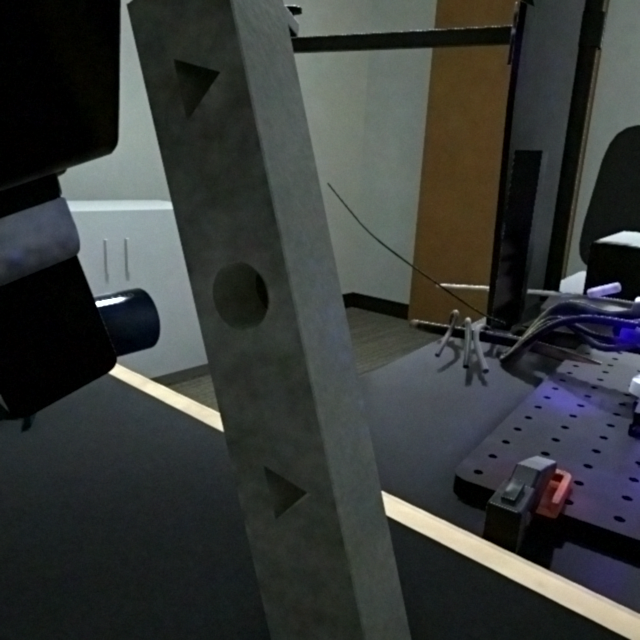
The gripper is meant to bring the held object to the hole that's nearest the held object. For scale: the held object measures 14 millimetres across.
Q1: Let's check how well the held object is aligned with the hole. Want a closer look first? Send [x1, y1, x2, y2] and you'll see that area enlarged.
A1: [70, 220, 320, 470]
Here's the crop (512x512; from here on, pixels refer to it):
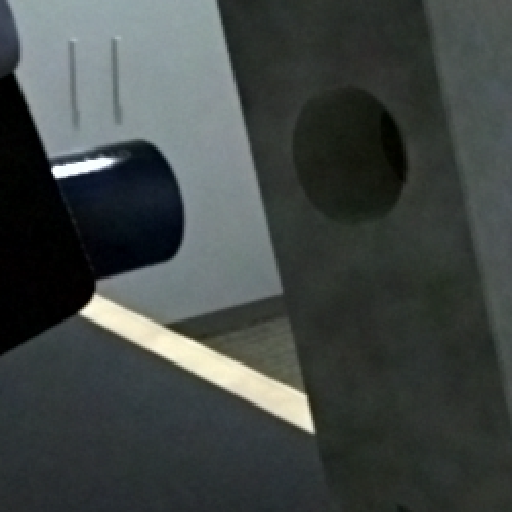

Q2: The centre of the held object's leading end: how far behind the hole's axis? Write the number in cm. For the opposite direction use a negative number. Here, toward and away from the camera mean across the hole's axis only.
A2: 0.63

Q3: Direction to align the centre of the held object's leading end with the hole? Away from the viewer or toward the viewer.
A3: Toward

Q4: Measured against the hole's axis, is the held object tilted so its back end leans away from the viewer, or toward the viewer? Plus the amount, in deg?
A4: 14 deg away

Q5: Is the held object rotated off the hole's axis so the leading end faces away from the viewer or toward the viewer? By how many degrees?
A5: 14 deg toward

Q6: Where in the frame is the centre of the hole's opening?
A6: (347, 156)

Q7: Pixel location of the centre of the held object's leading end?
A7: (156, 199)

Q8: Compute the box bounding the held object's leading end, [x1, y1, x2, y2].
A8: [124, 137, 190, 260]

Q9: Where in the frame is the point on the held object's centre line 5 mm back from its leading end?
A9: (114, 209)

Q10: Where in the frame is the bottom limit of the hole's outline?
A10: (366, 226)

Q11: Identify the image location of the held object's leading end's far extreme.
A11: (128, 207)

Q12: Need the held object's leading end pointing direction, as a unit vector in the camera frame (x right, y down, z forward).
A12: [0.70, -0.21, 0.68]

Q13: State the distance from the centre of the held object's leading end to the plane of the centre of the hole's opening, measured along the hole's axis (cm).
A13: 2.65

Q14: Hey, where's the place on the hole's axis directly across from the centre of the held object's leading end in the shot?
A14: (196, 195)

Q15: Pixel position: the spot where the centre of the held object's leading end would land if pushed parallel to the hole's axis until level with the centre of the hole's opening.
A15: (309, 160)

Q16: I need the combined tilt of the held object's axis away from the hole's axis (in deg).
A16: 14
